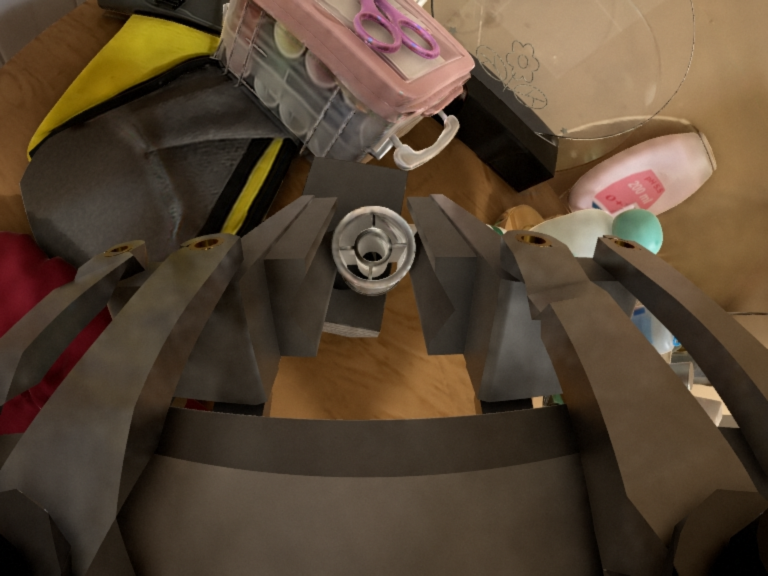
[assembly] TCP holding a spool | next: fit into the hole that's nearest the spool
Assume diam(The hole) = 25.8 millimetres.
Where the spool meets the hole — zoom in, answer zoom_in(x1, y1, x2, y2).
zoom_in(310, 190, 510, 390)
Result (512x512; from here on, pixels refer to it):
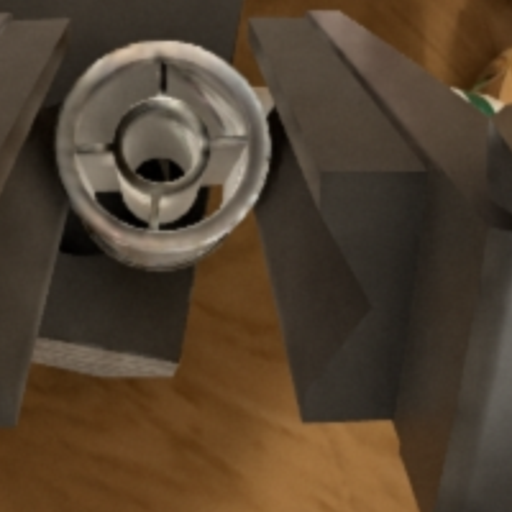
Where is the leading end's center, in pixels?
(159, 187)
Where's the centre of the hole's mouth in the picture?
(86, 174)
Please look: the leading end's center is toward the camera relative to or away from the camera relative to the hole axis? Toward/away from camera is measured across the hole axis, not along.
Toward
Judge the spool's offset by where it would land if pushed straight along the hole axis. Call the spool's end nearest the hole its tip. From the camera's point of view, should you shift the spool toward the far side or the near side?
The far side
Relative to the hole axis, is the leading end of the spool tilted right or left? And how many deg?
Right, 1°
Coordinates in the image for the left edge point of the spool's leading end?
(75, 193)
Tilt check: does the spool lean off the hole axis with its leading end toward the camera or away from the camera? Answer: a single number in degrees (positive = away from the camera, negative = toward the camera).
8
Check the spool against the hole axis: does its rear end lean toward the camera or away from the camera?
Toward
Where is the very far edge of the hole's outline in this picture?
(82, 97)
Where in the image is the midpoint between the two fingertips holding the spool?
(159, 99)
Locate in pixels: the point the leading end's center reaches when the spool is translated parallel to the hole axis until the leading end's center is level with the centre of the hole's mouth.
(158, 195)
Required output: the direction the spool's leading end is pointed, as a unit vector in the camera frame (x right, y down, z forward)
[-0.04, 0.07, 1.00]
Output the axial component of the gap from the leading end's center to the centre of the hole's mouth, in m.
0.0047 m
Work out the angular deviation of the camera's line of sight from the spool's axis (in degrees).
8°
